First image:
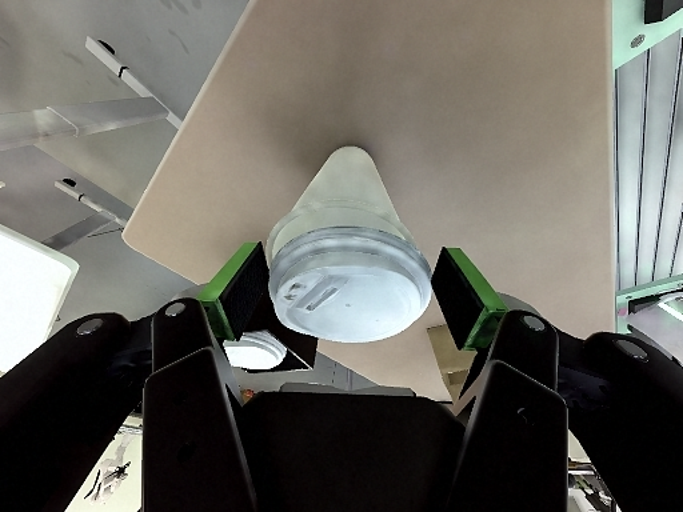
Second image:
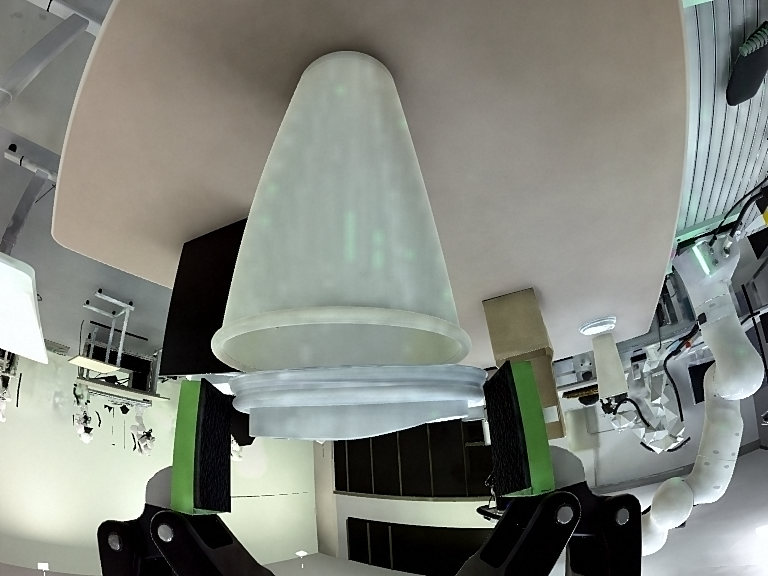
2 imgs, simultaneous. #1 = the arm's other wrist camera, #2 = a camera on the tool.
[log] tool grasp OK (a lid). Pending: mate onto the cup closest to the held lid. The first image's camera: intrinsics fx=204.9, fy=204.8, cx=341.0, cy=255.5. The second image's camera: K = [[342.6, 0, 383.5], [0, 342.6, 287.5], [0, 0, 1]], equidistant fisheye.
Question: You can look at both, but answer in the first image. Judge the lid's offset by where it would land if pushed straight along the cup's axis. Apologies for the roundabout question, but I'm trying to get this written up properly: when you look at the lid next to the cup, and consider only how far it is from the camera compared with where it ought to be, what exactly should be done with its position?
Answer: Move it closer to the camera
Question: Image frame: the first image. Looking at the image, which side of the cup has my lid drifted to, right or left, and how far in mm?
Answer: Right, 5.3 mm
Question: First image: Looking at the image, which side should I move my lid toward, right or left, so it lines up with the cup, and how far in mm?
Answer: Left, 5.3 mm
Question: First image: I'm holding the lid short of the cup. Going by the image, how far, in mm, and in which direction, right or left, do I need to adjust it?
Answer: 5.3 mm, left
